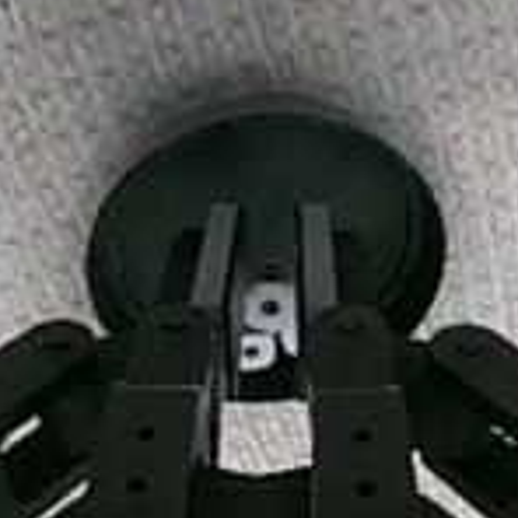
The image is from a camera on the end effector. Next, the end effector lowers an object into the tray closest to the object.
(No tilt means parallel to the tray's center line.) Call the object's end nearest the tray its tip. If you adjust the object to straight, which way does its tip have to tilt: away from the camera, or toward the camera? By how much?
Toward the camera, 11.7 degrees

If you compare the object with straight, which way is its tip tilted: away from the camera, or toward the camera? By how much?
Away from the camera, 11.7 degrees

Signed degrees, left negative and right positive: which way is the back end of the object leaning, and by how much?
-6.8°
